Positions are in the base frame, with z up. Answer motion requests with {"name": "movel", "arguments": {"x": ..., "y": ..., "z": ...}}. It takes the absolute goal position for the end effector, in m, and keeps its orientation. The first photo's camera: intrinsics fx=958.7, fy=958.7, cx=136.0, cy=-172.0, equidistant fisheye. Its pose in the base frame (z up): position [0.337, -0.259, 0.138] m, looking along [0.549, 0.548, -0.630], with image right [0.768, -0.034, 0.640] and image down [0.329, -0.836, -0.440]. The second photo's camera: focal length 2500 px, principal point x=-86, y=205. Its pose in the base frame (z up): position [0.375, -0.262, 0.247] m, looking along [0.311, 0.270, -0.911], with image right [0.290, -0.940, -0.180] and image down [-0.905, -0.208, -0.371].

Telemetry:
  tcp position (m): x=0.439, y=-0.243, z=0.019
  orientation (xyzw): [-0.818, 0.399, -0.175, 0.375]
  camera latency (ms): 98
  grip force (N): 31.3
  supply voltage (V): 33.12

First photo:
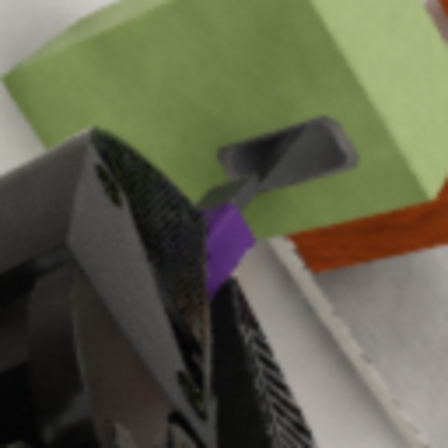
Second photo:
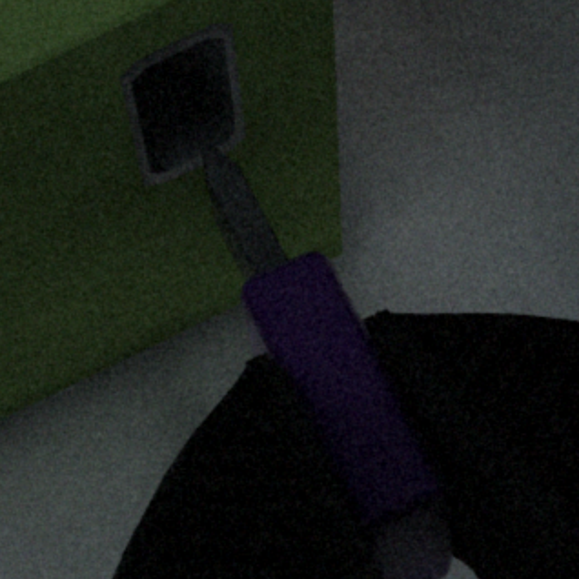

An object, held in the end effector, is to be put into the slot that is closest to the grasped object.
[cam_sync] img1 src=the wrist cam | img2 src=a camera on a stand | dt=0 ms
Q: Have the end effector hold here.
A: {"name": "movel", "arguments": {"x": 0.439, "y": -0.243, "z": 0.019}}
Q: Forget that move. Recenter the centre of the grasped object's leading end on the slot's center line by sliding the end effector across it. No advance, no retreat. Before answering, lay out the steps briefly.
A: Now at x=0.439, y=-0.243, z=0.019
Move by x=0.000, y=0.001, z=0.010
x: 0.439 + 0.000 = 0.439
y: -0.243 + 0.001 = -0.242
z: 0.019 + 0.010 = 0.029
Final answer: {"name": "movel", "arguments": {"x": 0.439, "y": -0.242, "z": 0.029}}
